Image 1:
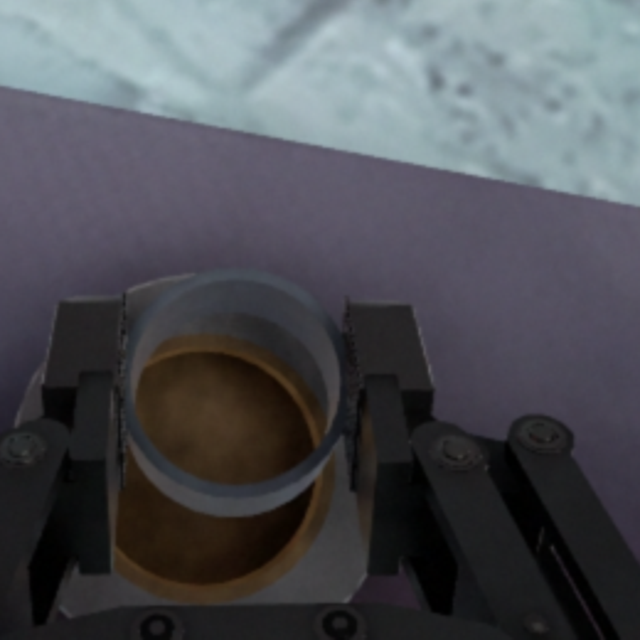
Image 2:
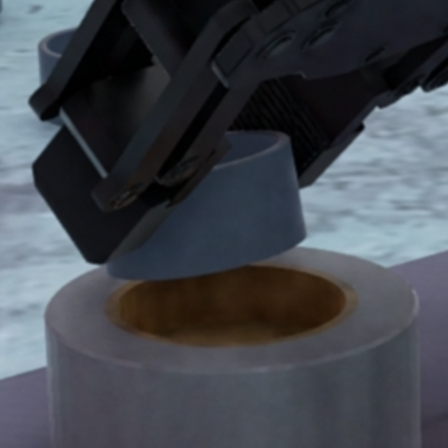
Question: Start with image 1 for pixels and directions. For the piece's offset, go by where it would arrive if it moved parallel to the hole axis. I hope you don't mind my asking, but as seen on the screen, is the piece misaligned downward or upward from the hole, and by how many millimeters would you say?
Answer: Upward, 8 mm
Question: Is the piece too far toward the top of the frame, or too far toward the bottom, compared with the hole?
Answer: Too far toward the top
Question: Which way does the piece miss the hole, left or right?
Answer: right
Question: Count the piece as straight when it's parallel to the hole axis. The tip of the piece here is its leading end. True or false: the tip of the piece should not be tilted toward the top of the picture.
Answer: False
